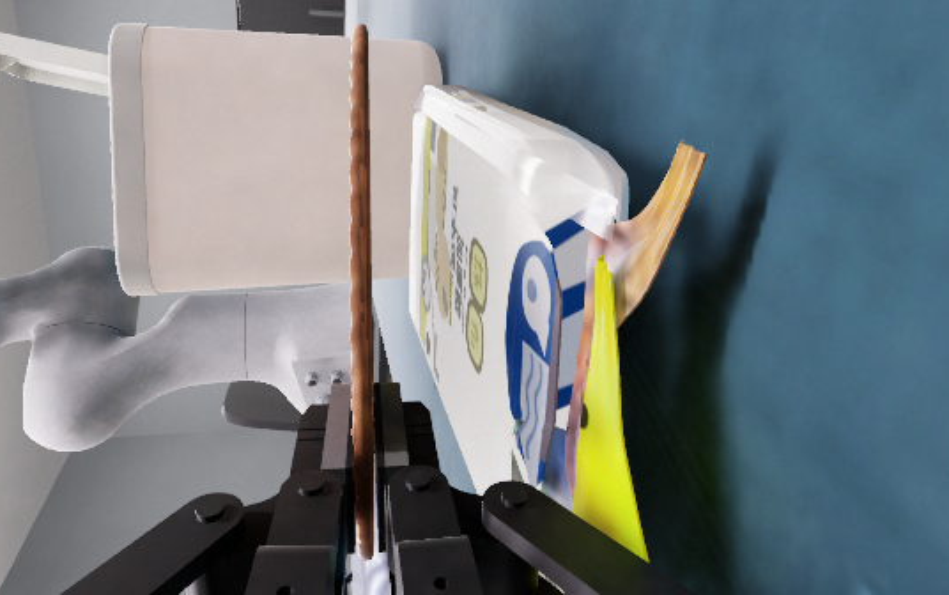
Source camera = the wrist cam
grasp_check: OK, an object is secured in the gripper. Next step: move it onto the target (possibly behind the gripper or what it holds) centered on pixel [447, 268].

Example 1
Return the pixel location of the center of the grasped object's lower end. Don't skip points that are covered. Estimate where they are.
(371,286)

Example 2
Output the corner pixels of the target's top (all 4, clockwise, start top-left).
(413,85), (542,166), (506,586), (407,311)

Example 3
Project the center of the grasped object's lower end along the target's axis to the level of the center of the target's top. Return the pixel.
(452,284)

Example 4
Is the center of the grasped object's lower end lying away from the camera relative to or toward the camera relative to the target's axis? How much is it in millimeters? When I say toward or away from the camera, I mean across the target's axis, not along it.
Hard to tell from this view: probably between 14.0 mm toward and 1.0 mm toward. I'd look again from closer, or from another side.

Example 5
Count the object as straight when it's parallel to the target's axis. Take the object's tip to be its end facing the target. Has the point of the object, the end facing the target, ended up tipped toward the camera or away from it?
Toward the camera

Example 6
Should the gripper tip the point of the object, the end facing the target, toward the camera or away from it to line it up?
Away from it

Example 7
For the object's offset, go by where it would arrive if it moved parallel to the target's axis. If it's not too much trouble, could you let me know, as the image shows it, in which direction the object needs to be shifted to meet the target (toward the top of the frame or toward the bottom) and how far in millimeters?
Toward the top of the frame, 5.2 mm
